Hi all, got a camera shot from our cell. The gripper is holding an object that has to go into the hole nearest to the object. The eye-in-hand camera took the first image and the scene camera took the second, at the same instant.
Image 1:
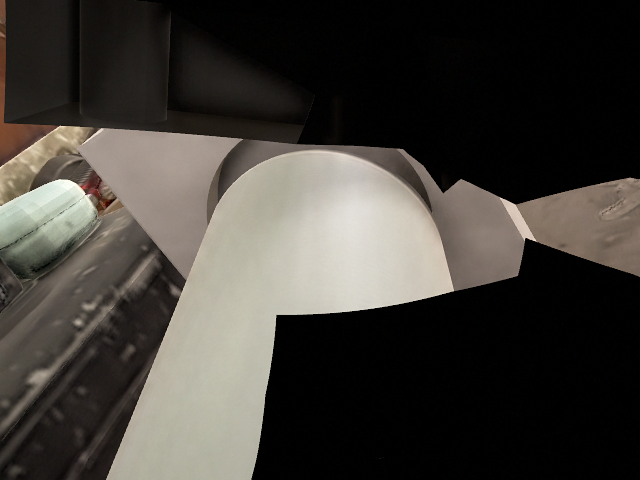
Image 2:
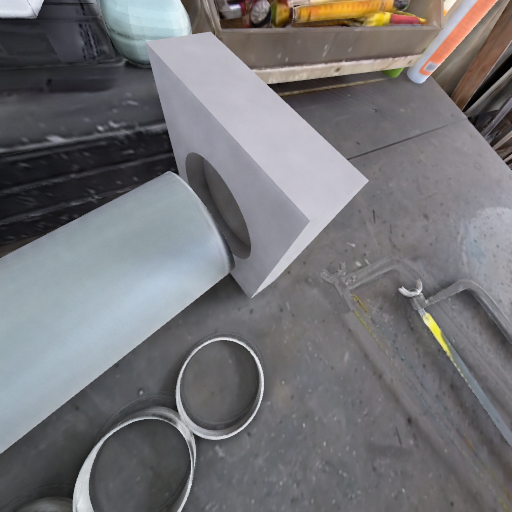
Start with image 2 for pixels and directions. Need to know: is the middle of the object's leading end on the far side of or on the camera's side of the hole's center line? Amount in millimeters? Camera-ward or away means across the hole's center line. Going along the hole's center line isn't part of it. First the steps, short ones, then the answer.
Image 2: leading end at (201, 225), hole at (216, 212)
Image 1: leading end at (323, 259), hole at (318, 227)
Let g be the gap along the axis, d the offset away from image 2's camera, and s the offset downward in image 2
s ≈ 2.8 mm
In image 2 it looks 13.0 mm out along the axis: 0.95 g + 0.3 d = 13.0
In image 1 it looks 9.1 mm out along the axis: 0.48 g + 0.84 d - 0.26 s = 9.1
Solving: g = 12.2 mm, d = 4.7 mm
Answer: far side, 4.7 mm
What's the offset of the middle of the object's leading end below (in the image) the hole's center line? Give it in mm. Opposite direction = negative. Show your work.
Leading end at (201, 225), hole at (216, 212)
Gap along the axis ≈ 12.1 mm
Pushed straight in, it lands at (216, 216)
Its miss has a component of 4.3 px down in the image
Scale that way ≈ 1.51 px/mm
Offset = 4.3 / 1.51 = 2.8 mm
Answer: 2.8
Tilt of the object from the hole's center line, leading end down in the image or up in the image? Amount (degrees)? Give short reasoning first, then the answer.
Leading end at (201, 225)
50 mm back along its center line: (132, 270)
If it were straight, that would be at (127, 265)
The difference has a component of 6.7 px down in the image
At about 1.76 px/mm, that's 6.7 / 1.76 = 3.8 mm
Its tail end leans asin(3.8 / 50) = 4° that way, so its leading end points up in the image
Answer: up, 4°
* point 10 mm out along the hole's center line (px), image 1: (314, 242)
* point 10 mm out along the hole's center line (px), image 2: (203, 219)
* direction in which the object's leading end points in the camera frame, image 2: [0.74, -0.59, 0.32]
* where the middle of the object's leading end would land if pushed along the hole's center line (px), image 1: (327, 240)
